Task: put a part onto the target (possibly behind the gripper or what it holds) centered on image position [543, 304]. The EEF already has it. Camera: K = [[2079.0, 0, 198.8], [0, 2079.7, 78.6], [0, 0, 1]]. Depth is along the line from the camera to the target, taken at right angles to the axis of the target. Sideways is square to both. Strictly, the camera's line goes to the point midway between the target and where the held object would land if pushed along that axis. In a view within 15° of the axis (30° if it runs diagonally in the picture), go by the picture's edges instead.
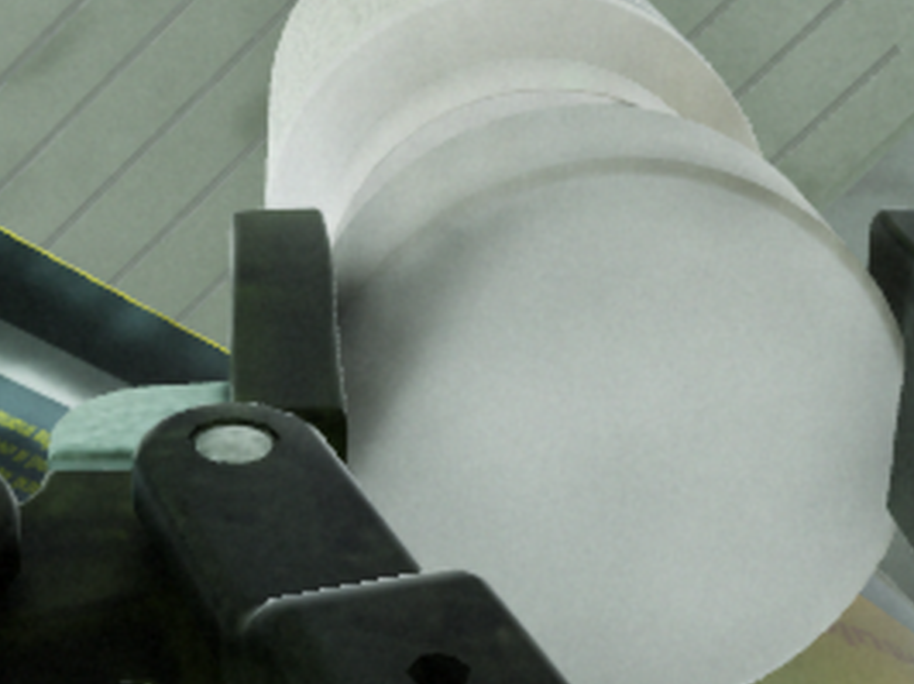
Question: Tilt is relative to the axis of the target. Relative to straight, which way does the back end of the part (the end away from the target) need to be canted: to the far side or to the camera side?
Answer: Camera side
